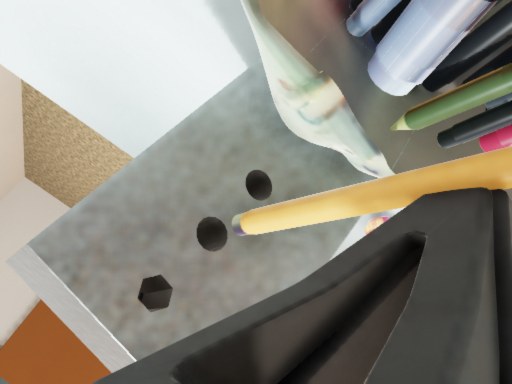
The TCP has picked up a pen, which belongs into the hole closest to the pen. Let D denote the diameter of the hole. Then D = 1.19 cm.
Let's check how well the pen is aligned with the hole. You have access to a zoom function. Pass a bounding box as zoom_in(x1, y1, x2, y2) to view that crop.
zoom_in(150, 140, 310, 300)
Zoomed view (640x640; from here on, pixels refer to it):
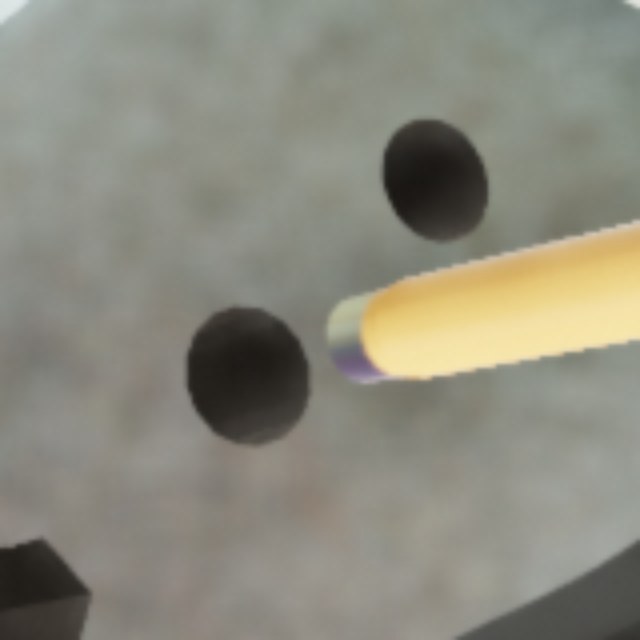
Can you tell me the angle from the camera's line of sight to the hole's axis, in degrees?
31
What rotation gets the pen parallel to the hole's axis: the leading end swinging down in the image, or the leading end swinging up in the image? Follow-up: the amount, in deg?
4 degrees down
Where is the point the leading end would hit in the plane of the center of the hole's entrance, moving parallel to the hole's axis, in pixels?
(241, 379)
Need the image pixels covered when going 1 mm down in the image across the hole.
11.8
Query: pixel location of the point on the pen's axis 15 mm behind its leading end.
(477, 314)
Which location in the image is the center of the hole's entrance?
(249, 375)
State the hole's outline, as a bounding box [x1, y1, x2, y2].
[186, 305, 309, 446]
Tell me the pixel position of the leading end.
(351, 341)
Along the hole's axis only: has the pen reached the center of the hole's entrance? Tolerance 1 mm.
No
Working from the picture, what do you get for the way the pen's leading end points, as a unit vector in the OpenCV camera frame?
[-0.63, 0.18, 0.76]
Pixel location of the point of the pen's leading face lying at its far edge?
(382, 330)
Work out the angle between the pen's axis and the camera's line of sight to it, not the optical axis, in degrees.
38
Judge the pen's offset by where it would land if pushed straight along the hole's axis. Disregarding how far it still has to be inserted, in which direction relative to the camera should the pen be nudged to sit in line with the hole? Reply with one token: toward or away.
away
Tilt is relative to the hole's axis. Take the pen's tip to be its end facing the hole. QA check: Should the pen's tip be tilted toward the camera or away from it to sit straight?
The tip should be tilted 4° away from the camera.
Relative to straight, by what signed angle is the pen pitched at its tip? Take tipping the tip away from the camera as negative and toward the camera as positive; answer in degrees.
+4°
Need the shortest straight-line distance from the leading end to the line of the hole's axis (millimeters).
0.8
